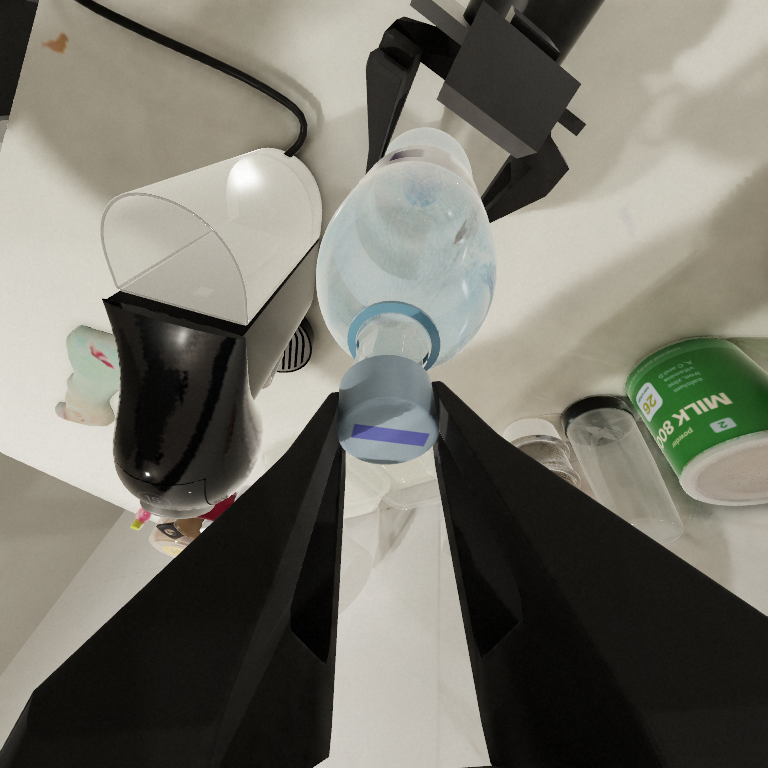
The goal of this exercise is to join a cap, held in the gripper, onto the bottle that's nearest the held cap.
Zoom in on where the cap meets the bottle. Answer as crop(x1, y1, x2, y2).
crop(300, 340, 440, 480)
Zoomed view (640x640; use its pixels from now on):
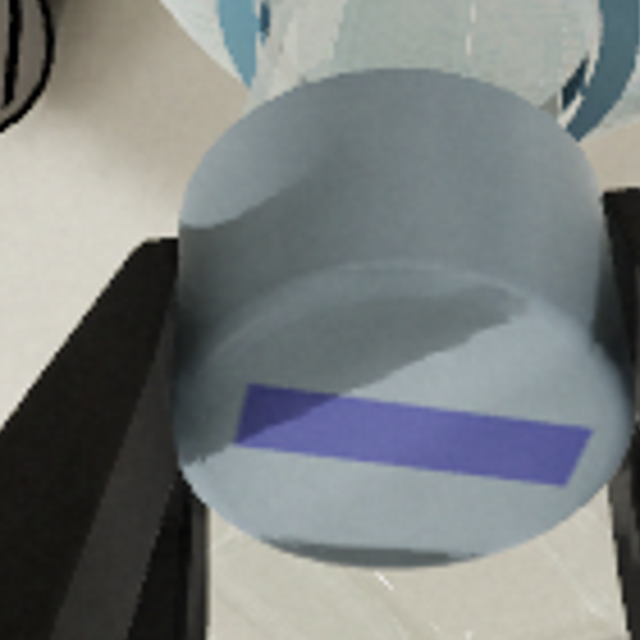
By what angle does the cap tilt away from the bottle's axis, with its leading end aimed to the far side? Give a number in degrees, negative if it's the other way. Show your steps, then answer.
Leading end at (392, 239)
10 mm back along its center line: (399, 349)
If it were straight, that would be at (372, 350)
The difference has a component of 3.7 px to the near side
At about 10.72 px/mm, that's 3.7 / 10.72 = 0.3 mm
Its back end leans asin(0.3 / 10) = 2° that way, so its leading end points to the far side
Answer: 2
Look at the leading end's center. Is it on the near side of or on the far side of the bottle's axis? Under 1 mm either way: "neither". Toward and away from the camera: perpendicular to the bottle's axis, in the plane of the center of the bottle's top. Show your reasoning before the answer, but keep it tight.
Leading end at (392, 239), bottle at (396, 185)
Gap along the axis ≈ 3.3 mm
Pushed straight on, it lands at (398, 206)
Its miss has a component of 20.7 px to the far side
Scale that way ≈ 10.78 px/mm
Offset = 20.7 / 10.78 = 1.9 mm
Answer: Far side
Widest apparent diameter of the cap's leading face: 427 px
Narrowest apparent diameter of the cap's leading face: 312 px
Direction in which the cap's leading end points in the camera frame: [-0.04, -0.66, 0.75]
